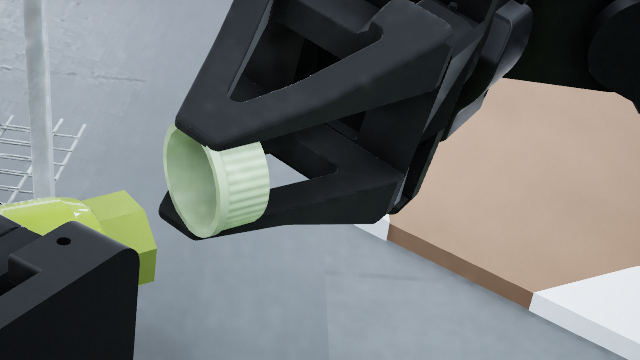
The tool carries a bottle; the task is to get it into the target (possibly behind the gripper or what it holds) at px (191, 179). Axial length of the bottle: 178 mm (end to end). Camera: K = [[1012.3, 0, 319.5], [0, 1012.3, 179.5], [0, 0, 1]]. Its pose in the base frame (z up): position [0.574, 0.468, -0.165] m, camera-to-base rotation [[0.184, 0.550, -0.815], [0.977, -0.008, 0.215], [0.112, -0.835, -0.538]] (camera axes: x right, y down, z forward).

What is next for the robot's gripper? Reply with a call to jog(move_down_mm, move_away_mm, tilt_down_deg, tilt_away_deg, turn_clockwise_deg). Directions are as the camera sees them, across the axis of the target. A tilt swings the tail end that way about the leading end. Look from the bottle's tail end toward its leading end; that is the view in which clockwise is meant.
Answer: jog(-11.2, -5.3, 0, 5, 0)
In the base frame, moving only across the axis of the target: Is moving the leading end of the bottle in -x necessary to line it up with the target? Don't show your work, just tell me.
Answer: yes
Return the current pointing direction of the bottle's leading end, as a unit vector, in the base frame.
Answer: [-0.46, 0.89, -0.05]
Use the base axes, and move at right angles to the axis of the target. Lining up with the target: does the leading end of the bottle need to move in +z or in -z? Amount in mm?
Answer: 12.1 mm +z
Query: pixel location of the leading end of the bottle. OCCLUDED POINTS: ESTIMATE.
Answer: (131, 239)
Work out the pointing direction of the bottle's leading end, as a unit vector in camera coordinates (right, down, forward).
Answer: [0.78, -0.22, 0.59]
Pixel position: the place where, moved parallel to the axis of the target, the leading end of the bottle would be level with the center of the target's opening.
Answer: (194, 221)
